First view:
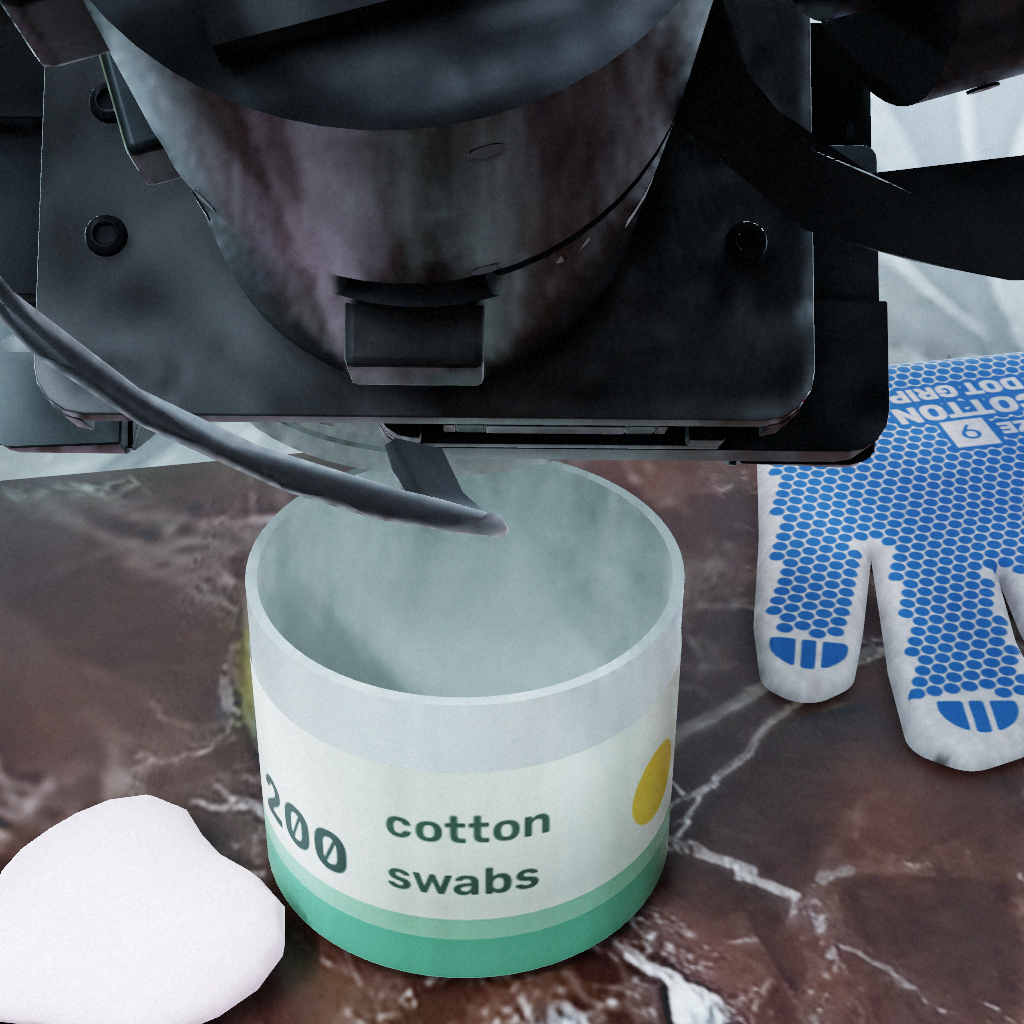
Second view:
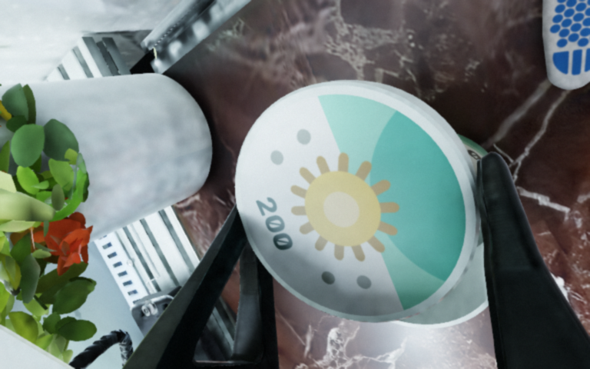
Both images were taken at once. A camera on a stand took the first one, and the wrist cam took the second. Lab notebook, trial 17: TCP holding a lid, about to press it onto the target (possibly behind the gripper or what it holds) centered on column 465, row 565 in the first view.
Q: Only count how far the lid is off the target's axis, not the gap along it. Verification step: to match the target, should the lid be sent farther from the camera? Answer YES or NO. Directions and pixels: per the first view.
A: NO

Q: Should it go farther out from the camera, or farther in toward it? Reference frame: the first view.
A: Farther in toward the camera, 32.1 mm.

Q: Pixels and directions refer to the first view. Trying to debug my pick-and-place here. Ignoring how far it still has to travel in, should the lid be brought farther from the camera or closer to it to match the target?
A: Closer

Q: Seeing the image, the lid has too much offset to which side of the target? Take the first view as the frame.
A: The left

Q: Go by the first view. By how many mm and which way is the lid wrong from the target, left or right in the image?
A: 3.8 mm left

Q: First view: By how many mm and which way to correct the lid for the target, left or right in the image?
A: 3.8 mm right
